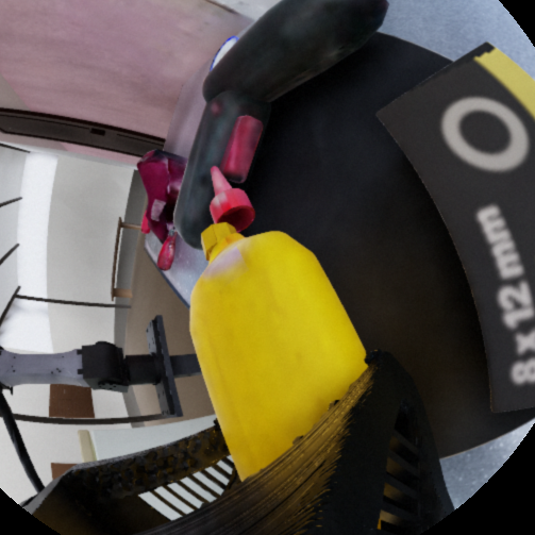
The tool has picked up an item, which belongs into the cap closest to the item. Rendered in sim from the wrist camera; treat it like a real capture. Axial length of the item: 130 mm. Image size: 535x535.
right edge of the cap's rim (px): (253, 213)
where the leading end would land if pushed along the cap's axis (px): (213, 221)
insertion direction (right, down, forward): [-0.33, -0.79, 0.51]
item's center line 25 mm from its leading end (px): (236, 287)
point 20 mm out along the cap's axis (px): (251, 257)
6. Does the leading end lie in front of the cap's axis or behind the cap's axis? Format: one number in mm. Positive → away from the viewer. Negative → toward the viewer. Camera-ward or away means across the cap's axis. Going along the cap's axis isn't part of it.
-6
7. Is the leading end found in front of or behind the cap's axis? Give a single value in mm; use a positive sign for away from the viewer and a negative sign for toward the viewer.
-6
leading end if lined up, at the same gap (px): (241, 233)
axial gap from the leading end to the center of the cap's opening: 7 mm
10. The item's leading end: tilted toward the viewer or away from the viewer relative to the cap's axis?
away
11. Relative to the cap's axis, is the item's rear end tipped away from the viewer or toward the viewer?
toward
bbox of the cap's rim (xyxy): [218, 207, 253, 231]
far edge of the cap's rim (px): (238, 230)
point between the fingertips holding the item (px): (315, 400)
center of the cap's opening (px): (235, 220)
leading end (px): (217, 234)
